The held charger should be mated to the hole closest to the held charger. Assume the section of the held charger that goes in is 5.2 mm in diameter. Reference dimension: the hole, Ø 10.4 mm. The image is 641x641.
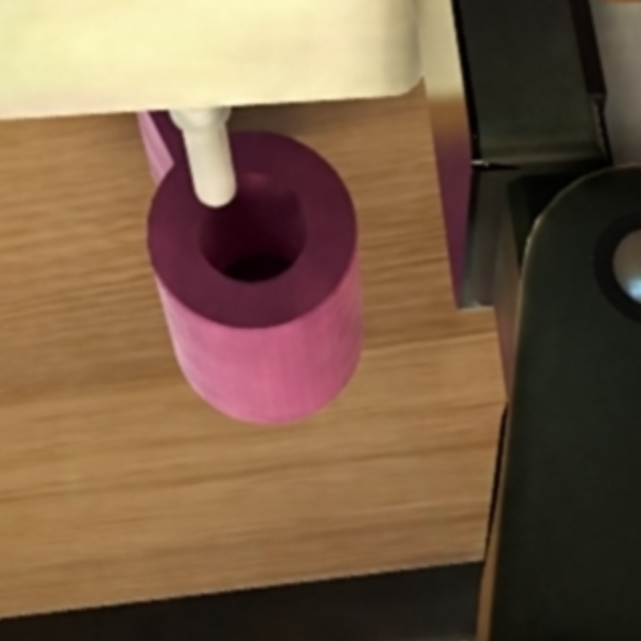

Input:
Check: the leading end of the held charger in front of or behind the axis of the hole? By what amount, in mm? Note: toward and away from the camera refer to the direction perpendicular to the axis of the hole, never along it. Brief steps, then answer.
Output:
Leading end at (215, 186), hole at (250, 226)
Gap along the axis ≈ 4.8 mm
Pushed straight in, it lands at (219, 208)
Its miss has a component of 23.9 px away from the viewer
Scale that way ≈ 10.37 px/mm
Offset = 23.9 / 10.37 = 2.3 mm
=> behind, 2.3 mm

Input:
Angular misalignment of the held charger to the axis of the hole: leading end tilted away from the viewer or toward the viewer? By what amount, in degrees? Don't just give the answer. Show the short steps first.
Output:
If it were straight, the held charger would be seen about 24° from end-on
It's seen about 23° from end-on
Its back end leans 24 - 23 = 1° toward the viewer, so its leading end points away from the viewer
=> away, 1°
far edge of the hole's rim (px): (241, 174)
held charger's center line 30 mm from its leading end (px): (187, 34)
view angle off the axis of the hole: 23°
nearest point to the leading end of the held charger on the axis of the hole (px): (247, 205)
